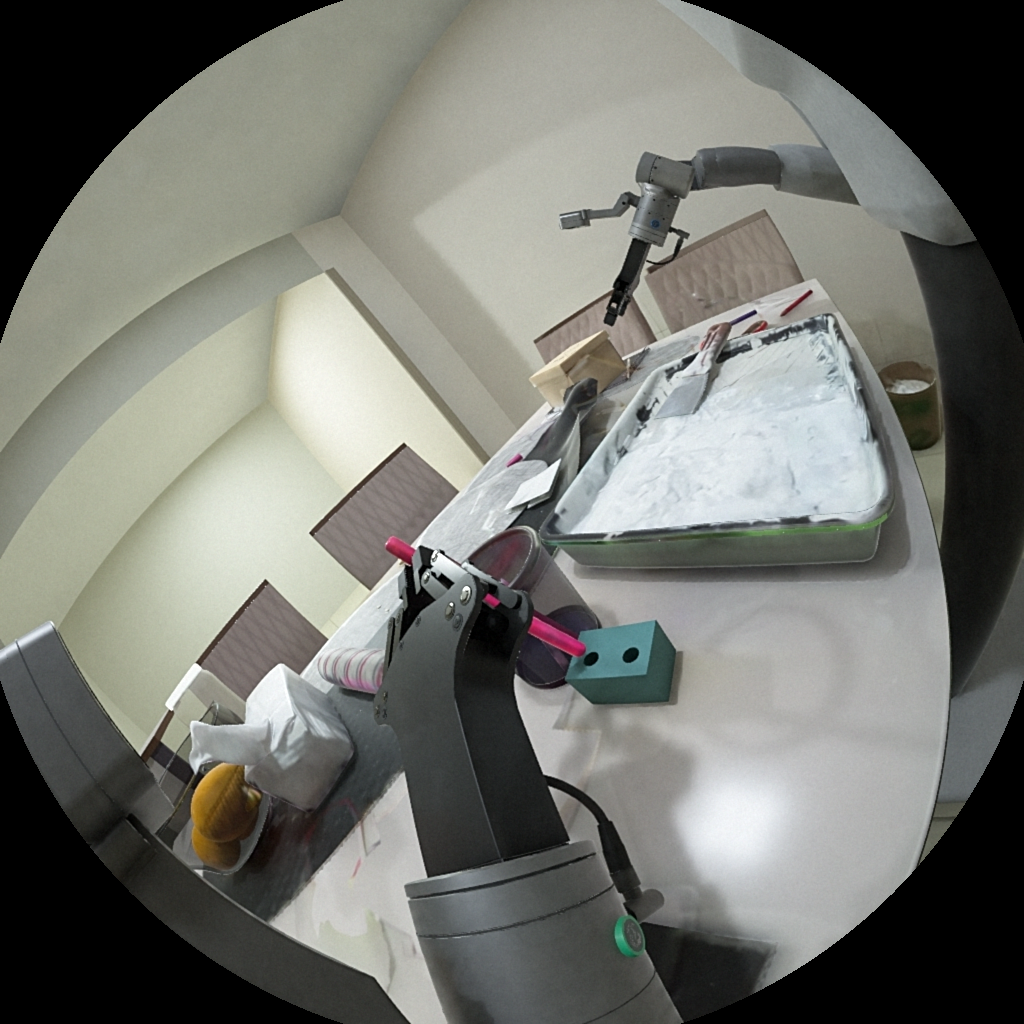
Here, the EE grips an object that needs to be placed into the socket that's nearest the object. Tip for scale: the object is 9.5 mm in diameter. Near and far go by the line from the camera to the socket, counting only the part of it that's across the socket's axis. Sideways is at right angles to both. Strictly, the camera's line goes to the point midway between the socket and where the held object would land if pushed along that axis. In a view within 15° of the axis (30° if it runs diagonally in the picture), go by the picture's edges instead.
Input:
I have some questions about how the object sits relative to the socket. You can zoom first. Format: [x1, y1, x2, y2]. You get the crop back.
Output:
[530, 590, 630, 690]
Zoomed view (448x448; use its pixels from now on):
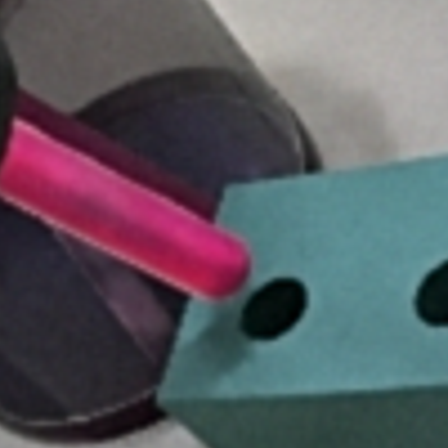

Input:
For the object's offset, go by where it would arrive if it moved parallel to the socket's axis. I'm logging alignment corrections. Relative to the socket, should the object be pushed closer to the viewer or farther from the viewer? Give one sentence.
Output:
It should be pushed closer to the viewer.

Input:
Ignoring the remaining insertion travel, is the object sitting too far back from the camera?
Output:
Yes.

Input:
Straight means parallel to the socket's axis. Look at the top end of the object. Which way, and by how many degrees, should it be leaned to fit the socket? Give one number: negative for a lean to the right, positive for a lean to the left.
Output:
-16°

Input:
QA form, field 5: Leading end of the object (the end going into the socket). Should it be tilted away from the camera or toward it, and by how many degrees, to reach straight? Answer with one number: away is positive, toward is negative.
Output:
8°

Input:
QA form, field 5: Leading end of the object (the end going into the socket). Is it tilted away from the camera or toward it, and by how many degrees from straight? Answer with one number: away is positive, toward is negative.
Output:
-8°
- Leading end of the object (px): (234, 274)
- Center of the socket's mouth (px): (273, 309)
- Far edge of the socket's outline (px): (255, 289)
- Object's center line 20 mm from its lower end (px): (122, 218)
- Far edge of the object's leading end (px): (222, 260)
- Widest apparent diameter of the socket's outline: 79 px
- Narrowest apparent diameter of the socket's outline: 54 px
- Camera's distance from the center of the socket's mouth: 23.9 cm
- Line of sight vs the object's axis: 57°
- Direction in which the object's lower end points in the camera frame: [0.82, 0.53, 0.23]
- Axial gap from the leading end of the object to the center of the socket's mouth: 7.4 mm
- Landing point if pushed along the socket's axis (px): (260, 301)
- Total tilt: 18°
